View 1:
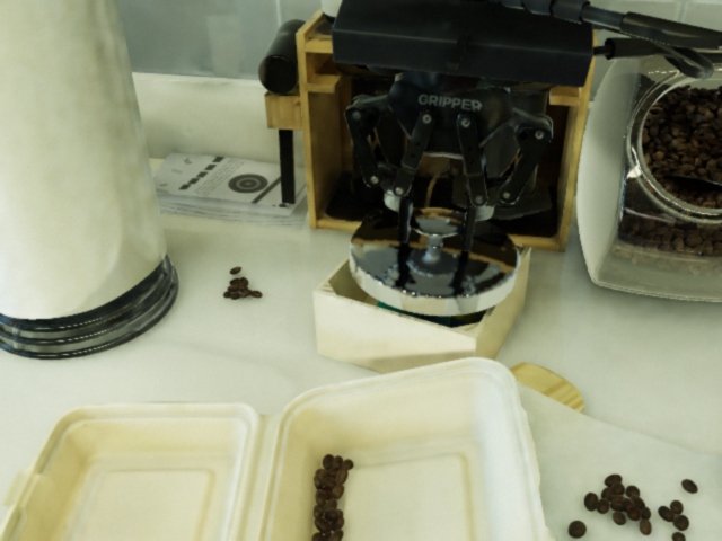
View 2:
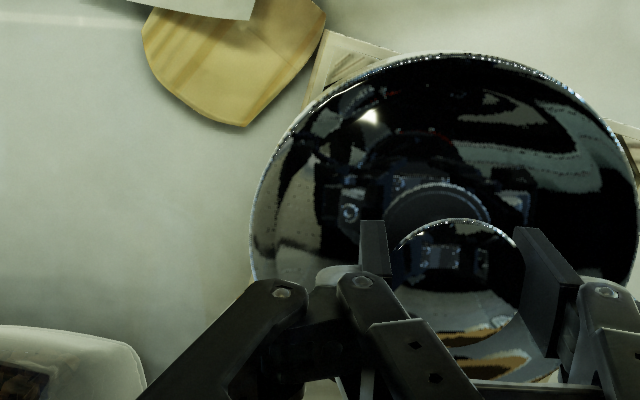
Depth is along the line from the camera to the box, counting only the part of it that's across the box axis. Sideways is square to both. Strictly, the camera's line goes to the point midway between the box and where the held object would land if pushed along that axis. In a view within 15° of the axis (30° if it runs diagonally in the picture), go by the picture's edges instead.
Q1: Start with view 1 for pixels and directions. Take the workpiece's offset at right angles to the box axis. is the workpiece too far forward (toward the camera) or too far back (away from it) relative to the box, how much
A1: too far forward, 12.3 mm
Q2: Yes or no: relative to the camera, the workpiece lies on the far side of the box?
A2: No
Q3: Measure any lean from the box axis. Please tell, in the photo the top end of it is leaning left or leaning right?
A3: right
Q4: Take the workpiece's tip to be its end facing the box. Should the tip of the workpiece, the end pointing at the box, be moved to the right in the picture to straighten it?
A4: Yes
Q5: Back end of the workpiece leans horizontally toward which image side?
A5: Right
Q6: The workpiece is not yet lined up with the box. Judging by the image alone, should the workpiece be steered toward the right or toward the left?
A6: Toward the left
